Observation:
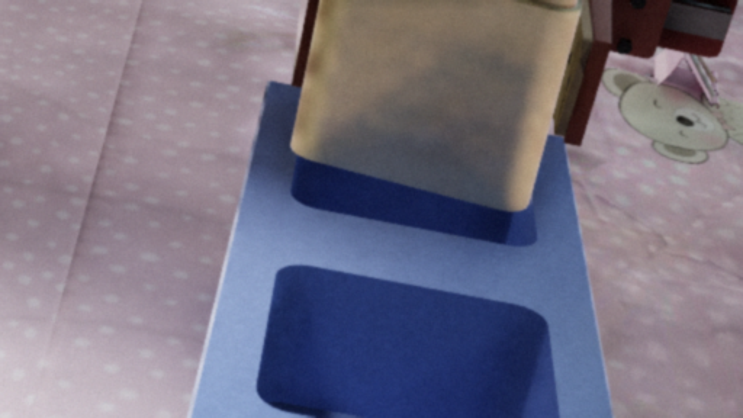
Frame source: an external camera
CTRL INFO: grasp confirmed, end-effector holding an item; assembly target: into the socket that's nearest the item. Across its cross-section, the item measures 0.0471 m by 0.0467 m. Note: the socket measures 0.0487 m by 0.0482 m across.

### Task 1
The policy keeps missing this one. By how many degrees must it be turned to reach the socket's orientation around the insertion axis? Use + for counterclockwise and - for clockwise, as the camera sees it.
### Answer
8°

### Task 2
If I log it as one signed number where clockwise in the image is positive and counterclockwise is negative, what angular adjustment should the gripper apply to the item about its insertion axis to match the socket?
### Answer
-8°

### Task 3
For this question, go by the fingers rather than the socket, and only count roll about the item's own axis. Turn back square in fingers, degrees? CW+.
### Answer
-8°
